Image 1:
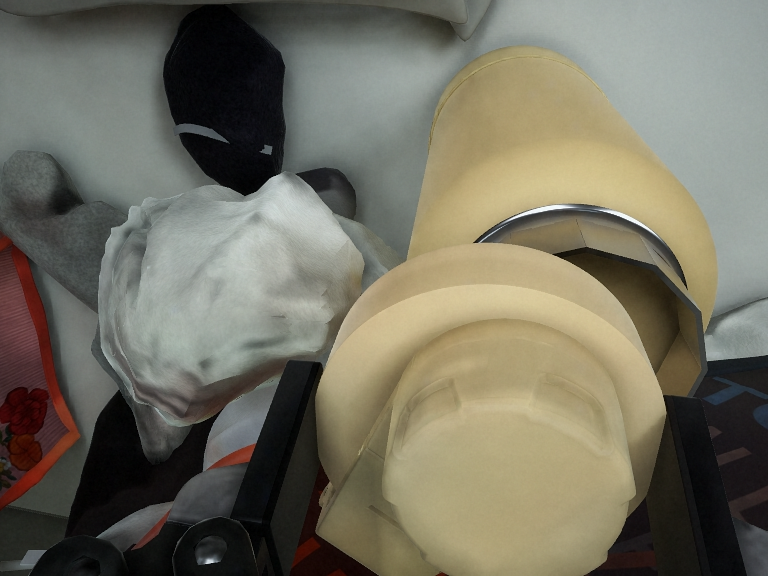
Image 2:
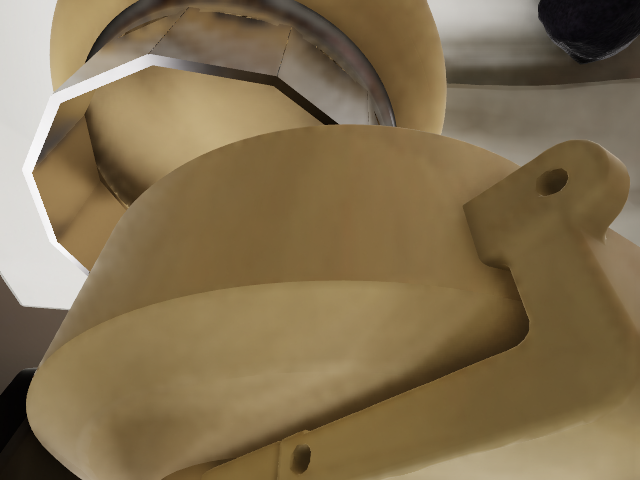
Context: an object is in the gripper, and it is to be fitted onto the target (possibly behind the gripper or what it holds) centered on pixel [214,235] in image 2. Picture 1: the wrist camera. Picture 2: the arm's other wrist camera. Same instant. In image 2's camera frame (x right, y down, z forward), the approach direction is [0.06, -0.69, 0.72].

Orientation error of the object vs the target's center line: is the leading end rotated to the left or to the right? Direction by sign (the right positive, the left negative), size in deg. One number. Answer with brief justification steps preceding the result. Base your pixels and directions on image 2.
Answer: Leading end at x=342, y=330
10 mm back along its center line: x=341, y=393
If it were straight, that would be at x=340, y=393
The difference has a component of 1.1 px to the right
At about 7.37 px/mm, that's 1.1 / 7.37 = 0.1 mm
Its back end leans asin(0.1 / 10) = 1° that way, so its leading end points to the left
Answer: -1
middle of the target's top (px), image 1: x=573, y=365
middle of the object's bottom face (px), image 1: x=483, y=384
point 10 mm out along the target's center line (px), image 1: x=579, y=388
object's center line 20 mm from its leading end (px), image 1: x=482, y=442
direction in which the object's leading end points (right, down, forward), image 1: [0.14, -0.45, 0.89]
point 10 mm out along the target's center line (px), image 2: x=200, y=278
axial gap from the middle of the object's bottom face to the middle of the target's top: 17.0 mm
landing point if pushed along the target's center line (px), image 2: x=344, y=250
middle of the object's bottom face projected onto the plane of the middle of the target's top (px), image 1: x=482, y=344
